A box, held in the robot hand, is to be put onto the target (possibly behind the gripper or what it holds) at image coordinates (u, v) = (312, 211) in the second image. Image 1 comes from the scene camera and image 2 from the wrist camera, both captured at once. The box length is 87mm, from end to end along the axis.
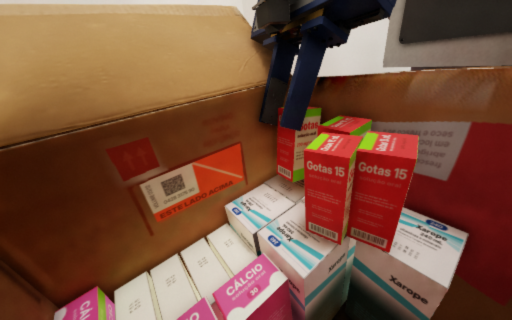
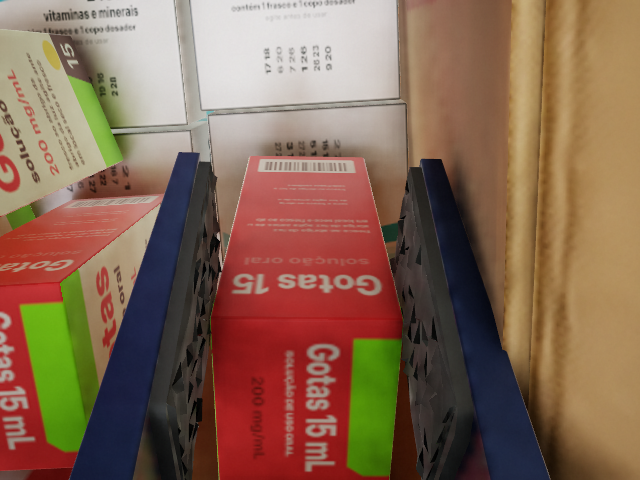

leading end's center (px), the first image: (295, 174)
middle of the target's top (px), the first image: (295, 181)
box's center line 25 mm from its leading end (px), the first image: (296, 157)
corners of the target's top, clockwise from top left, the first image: (263, 182), (294, 164), (328, 179), (295, 202)
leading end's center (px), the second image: (305, 218)
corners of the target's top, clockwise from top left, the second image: (205, 113), (407, 101), (412, 303), (225, 311)
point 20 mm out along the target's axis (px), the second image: (309, 226)
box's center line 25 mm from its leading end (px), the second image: (305, 256)
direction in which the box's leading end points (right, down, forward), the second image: [-0.02, -0.43, 0.90]
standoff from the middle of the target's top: 11.9 mm
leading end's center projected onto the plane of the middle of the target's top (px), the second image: (307, 210)
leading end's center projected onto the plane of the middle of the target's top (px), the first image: (295, 181)
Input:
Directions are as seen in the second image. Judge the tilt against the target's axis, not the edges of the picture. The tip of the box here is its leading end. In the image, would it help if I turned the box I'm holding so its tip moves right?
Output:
Yes
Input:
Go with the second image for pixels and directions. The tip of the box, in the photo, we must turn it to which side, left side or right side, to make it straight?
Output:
right
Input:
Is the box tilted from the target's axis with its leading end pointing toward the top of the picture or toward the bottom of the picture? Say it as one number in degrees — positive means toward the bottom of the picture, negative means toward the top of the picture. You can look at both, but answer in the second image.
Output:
-11
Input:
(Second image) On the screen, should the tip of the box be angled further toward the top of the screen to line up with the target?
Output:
No
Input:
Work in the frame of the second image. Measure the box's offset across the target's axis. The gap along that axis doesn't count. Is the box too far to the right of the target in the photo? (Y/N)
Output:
N
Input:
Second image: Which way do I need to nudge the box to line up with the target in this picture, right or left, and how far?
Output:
Right, 1.5 mm
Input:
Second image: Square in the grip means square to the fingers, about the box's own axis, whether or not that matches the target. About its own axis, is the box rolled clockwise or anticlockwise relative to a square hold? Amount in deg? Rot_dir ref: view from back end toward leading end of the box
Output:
1° anticlockwise
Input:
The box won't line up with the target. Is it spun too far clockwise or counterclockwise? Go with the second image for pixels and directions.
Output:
It's spun 5° too far clockwise.
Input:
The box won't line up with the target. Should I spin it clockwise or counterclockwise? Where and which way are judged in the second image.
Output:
Spin it 5° counterclockwise.
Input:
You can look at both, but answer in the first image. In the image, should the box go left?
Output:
Yes
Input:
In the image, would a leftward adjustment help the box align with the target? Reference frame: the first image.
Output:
Yes
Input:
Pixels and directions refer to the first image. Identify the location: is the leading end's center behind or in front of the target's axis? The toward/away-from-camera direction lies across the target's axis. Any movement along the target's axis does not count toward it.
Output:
in front
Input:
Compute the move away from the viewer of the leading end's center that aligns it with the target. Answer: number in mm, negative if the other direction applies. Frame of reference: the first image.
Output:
1.4
